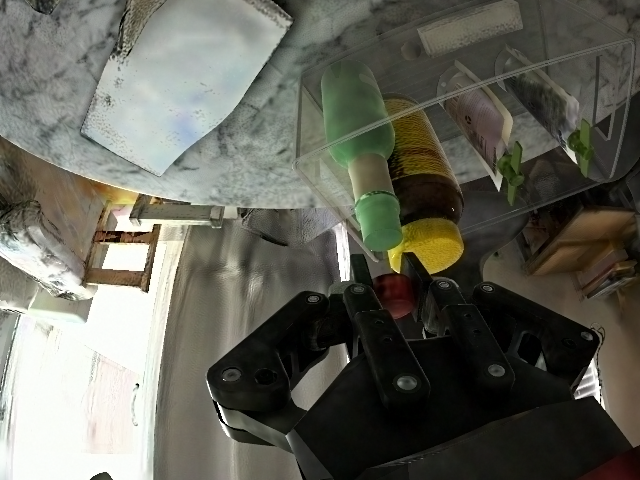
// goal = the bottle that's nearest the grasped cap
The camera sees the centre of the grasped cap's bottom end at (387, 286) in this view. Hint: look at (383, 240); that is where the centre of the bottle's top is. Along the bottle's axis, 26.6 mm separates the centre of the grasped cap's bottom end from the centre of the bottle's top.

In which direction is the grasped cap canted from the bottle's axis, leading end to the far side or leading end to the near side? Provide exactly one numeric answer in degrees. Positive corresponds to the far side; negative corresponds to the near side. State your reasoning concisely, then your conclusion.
Leading end at (387, 286)
10 mm back along its center line: (390, 304)
If it were straight, that would be at (390, 304)
The difference has a component of 0.7 px to the near side
At about 0.78 px/mm, that's 0.7 / 0.78 = 0.9 mm
Its rear end leans asin(0.9 / 10) = 5° that way, so its leading end points to the far side
Answer: +5
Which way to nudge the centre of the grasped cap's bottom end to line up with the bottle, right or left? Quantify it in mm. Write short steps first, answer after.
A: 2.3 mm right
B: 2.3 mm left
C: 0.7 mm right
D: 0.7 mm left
Leading end at (387, 286), bottle at (383, 240)
Gap along the axis ≈ 26.6 mm
Pushed straight on, it lands at (379, 241)
Its miss has a component of 4.3 px left
Scale that way ≈ 1.86 px/mm
Offset = 4.3 / 1.86 = 2.3 mm
Answer: A
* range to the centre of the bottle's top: 17.1 cm
